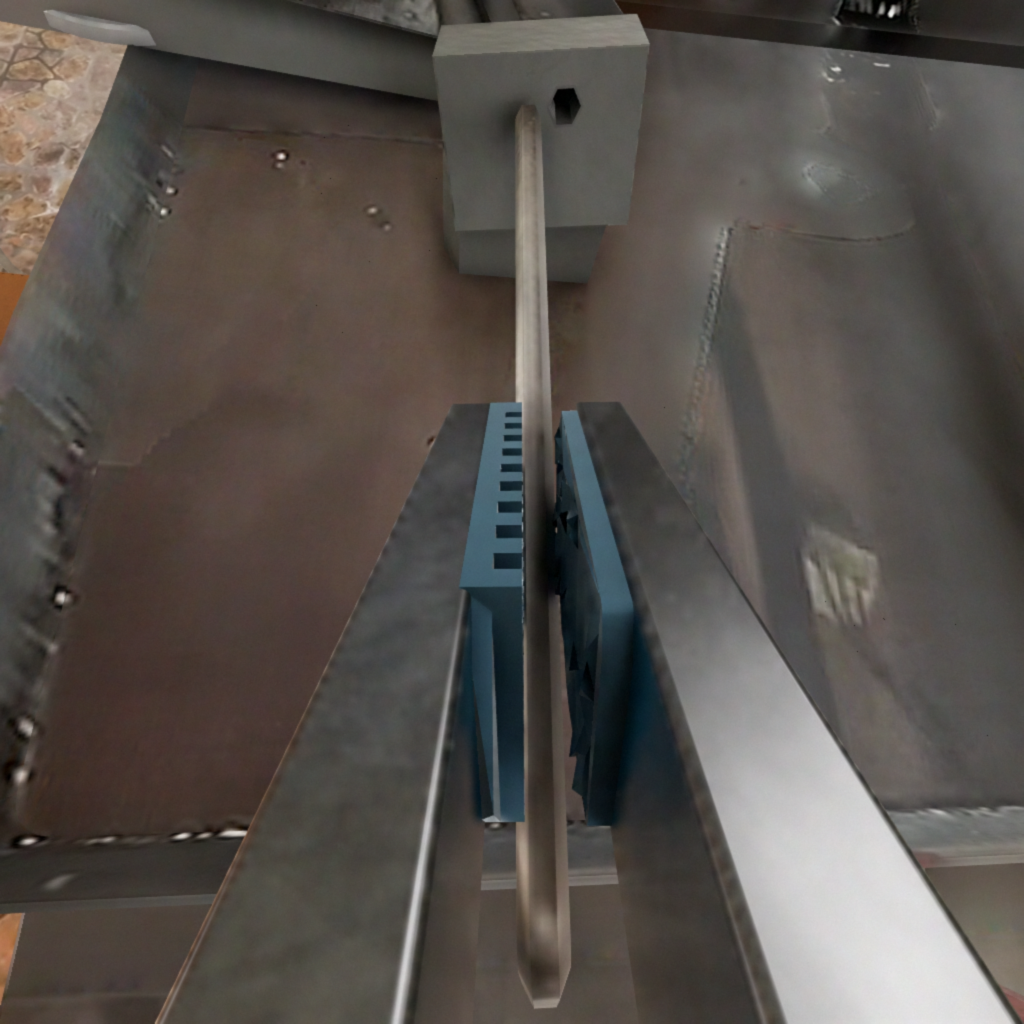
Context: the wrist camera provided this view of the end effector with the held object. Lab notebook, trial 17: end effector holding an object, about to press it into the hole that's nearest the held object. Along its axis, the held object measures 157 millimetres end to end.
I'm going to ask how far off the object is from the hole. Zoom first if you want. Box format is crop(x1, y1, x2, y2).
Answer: crop(490, 50, 640, 200)
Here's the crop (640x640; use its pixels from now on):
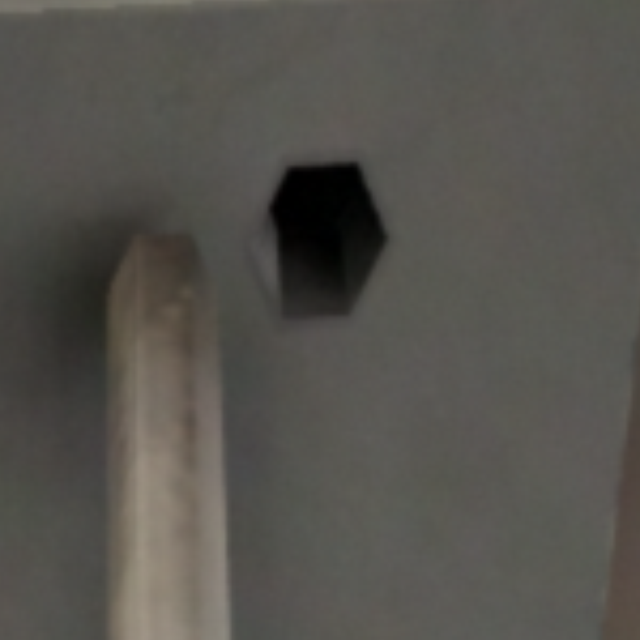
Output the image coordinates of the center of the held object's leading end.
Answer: (162, 289)
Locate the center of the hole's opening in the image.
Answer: (319, 242)
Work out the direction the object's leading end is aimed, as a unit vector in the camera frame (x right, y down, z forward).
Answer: [0.00, -0.90, 0.45]
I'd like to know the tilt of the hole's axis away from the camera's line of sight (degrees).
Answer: 18
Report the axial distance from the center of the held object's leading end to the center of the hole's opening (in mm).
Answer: 4.1
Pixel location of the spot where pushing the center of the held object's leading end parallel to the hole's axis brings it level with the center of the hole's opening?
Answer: (162, 258)
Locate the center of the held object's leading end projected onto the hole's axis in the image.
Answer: (323, 272)
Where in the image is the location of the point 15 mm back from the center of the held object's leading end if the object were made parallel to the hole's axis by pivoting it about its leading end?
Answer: (164, 412)
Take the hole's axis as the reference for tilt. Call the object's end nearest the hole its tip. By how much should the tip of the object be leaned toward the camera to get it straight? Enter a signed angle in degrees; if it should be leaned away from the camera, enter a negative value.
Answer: -9°
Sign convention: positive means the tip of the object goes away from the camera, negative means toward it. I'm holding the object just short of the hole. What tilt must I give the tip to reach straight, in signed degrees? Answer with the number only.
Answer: 9
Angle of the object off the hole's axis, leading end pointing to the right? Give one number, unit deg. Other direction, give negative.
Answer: +1
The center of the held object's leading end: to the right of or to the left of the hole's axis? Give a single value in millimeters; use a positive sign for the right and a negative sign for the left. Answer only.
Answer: -8.2
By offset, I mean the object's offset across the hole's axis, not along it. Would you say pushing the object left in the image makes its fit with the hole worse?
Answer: Yes
